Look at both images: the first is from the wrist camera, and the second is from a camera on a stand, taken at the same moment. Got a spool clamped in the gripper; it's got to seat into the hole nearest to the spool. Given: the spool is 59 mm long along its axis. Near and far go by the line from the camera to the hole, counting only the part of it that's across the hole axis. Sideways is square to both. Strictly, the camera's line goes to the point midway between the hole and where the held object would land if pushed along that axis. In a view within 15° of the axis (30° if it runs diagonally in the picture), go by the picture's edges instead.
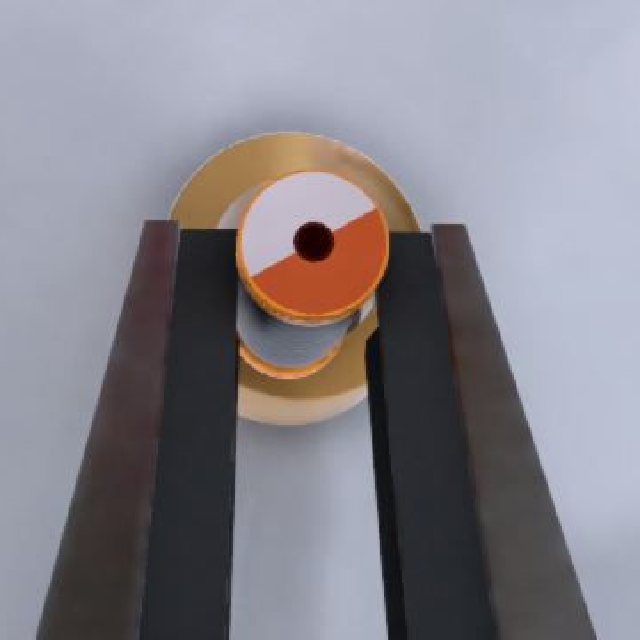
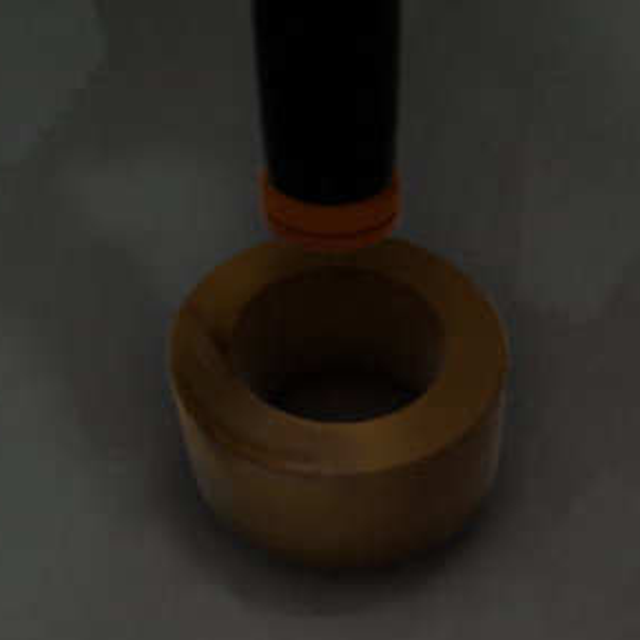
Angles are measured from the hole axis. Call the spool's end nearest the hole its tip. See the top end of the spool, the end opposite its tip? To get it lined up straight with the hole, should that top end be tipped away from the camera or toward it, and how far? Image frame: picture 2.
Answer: Toward the camera, 6.1 degrees.
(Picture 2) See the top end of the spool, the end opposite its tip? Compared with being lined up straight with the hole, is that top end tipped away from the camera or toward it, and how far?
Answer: Away from the camera, 6.1 degrees.
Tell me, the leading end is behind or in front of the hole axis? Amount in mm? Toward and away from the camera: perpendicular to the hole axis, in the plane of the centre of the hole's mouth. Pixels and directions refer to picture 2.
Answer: Behind, 12.6 mm
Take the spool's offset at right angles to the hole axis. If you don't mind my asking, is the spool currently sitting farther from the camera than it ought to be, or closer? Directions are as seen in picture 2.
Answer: farther
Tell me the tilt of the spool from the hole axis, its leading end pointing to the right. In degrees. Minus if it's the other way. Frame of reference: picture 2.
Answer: -2.2
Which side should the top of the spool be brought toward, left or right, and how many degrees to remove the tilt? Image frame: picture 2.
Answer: Left, 2.2°
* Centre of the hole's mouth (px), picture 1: (296, 261)
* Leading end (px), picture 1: (287, 320)
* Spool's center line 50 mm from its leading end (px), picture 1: (309, 256)
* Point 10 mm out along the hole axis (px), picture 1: (303, 243)
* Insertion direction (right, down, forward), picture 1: [-0.16, 0.37, 0.92]
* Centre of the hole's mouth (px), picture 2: (339, 340)
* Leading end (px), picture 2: (331, 214)
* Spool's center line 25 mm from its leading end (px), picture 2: (327, 24)
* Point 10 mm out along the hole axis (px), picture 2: (335, 282)
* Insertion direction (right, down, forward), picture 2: [-0.04, 0.63, 0.77]
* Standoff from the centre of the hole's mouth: 10.2 mm
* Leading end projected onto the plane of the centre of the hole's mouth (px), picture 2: (335, 274)
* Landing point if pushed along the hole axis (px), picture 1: (280, 336)
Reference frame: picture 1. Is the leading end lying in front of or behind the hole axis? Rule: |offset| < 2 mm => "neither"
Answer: In front
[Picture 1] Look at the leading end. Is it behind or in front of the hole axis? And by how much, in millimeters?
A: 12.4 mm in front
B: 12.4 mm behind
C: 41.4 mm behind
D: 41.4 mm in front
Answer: A
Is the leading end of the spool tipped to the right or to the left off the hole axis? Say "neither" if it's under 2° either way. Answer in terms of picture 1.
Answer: neither
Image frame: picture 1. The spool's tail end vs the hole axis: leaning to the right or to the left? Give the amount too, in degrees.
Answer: Left, 1.0°
